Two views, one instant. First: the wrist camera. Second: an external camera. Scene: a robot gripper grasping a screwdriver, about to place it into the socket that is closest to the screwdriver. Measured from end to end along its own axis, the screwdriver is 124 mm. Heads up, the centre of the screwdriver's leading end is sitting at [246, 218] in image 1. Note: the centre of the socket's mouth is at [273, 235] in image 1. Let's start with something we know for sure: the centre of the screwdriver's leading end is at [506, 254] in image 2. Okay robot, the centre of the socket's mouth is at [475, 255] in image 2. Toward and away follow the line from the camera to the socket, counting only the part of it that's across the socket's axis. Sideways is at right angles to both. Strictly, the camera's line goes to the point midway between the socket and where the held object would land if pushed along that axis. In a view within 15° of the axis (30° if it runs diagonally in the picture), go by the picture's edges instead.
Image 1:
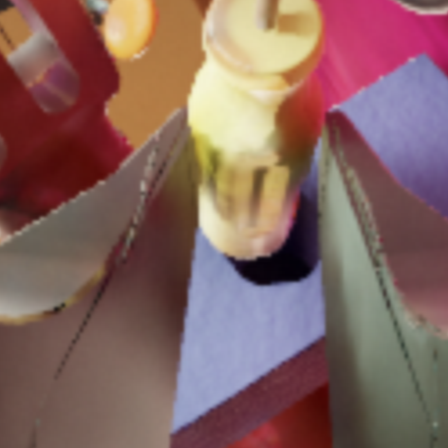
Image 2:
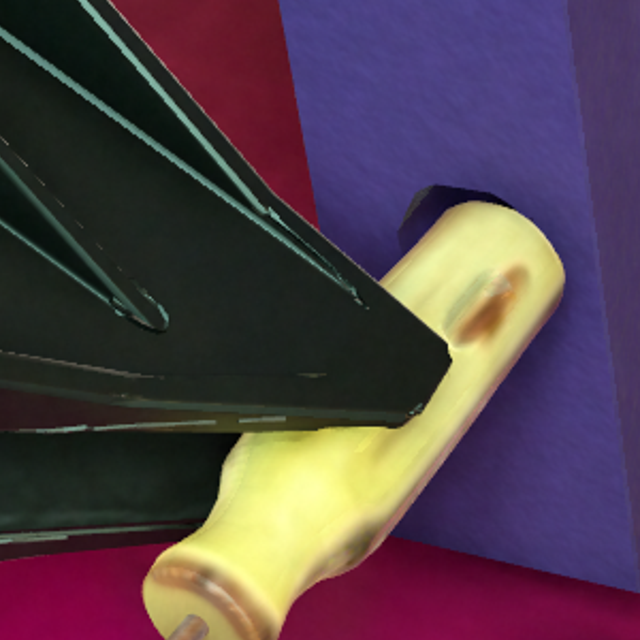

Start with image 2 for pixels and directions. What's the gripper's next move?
Swing the screwdriver's tail end 2° right and 5° toward the camera, pivoting on its leading end. Shift the screwdriver 2.8 mm left and 5.2 mm away from the camera. Then push it straight in.
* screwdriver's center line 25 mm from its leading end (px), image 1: [251, 162]
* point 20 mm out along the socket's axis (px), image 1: [270, 189]
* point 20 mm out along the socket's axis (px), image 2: [399, 354]
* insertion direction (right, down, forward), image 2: [0.41, -0.60, 0.69]
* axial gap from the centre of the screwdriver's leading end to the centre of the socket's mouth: 1.7 mm
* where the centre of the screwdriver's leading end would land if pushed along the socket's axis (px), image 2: [512, 246]
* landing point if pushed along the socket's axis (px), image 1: [246, 221]
